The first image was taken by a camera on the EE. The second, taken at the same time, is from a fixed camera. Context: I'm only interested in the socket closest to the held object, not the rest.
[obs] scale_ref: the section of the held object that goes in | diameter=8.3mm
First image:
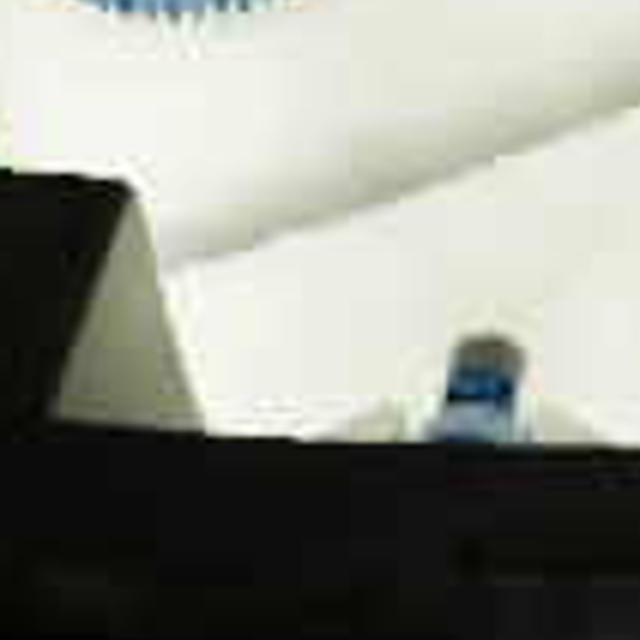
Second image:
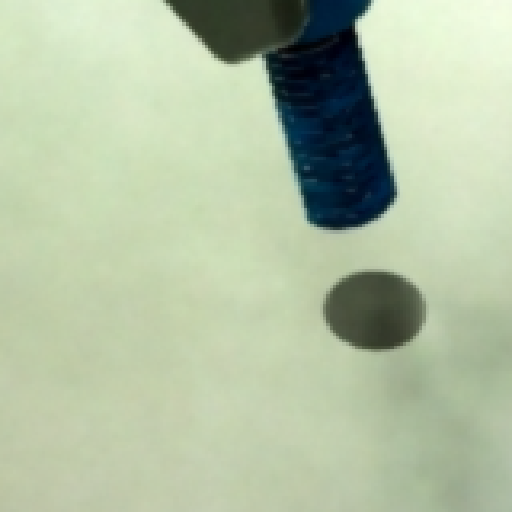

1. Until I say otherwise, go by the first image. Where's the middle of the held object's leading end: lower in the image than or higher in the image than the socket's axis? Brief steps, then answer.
Leading end at (480, 396), socket at (486, 365)
Gap along the axis ≈ 10.9 mm
Pushed straight in, it lands at (481, 395)
Its miss has a component of 29.2 px down in the image
Scale that way ≈ 8.25 px/mm
Offset = 29.2 / 8.25 = 3.5 mm
Final answer: Lower
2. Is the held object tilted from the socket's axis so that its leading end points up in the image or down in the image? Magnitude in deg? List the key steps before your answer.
Leading end at (480, 396)
10 mm back along its center line: (475, 426)
If it were straight, that would be at (479, 397)
The difference has a component of 29.4 px down in the image
At about 9.19 px/mm, that's 29.4 / 9.19 = 3.2 mm
Its tail end leans asin(3.2 / 10) = 19° that way, so its leading end points up in the image
Final answer: 19° up
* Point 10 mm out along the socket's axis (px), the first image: (485, 365)
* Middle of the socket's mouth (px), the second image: (375, 309)
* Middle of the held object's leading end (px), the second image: (351, 204)
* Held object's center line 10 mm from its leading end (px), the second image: (328, 109)
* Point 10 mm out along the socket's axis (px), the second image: (377, 235)
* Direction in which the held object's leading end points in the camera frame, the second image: [0.20, 0.81, 0.55]
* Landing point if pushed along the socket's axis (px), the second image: (350, 285)
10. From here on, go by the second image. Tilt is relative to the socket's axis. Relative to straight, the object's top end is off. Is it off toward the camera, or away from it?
away
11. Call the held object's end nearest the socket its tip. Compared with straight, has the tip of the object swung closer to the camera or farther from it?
closer
